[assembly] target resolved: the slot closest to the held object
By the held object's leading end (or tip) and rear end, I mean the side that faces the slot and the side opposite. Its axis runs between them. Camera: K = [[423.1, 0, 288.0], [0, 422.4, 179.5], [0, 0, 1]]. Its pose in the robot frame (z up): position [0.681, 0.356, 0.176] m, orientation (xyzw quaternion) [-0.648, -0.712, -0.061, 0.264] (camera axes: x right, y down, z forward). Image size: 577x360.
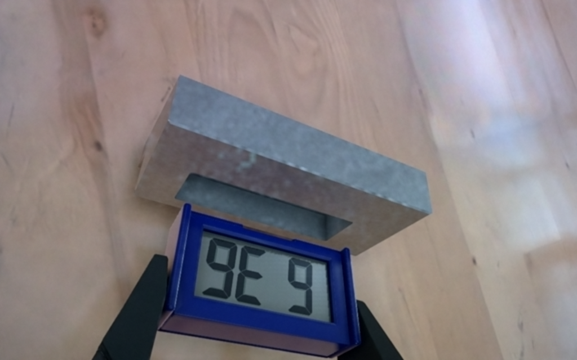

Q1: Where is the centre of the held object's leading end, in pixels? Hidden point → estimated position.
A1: (263, 238)
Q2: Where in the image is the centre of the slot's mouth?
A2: (266, 210)
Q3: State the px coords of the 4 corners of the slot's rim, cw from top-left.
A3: (190, 171), (354, 222), (325, 241), (173, 198)
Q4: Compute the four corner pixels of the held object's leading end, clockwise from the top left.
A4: (185, 200), (350, 247), (325, 267), (169, 228)
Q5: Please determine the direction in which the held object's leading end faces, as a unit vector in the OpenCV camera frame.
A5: [-0.01, -0.77, 0.64]
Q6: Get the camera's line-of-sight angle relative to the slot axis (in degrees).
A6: 60.7°
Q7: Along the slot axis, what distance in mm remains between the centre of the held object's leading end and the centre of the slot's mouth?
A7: 12 mm
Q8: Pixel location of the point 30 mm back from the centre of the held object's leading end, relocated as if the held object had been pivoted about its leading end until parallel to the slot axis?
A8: (256, 326)
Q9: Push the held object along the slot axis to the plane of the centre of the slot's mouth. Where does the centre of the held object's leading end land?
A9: (265, 208)
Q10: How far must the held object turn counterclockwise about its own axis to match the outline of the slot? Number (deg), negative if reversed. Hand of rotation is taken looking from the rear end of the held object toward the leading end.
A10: -0.7
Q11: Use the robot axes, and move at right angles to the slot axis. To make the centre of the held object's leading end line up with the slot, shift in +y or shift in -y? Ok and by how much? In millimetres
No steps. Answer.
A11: +y, 1 mm
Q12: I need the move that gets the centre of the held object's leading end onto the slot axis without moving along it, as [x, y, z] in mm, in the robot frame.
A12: [0.5, 1.0, -1.3]
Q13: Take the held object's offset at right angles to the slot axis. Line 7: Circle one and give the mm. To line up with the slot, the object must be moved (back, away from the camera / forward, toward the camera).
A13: Back, away from the camera, 2 mm
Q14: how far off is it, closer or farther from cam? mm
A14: closer, 2 mm
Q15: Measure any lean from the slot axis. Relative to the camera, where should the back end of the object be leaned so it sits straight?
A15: Away from the camera
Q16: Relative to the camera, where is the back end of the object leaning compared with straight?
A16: Toward the camera
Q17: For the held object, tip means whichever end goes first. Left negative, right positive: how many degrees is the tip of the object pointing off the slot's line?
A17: -2.4°
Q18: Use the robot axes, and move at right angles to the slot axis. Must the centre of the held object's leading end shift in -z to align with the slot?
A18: yes
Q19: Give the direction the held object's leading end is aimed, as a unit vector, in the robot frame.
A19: [-0.92, 0.15, -0.35]
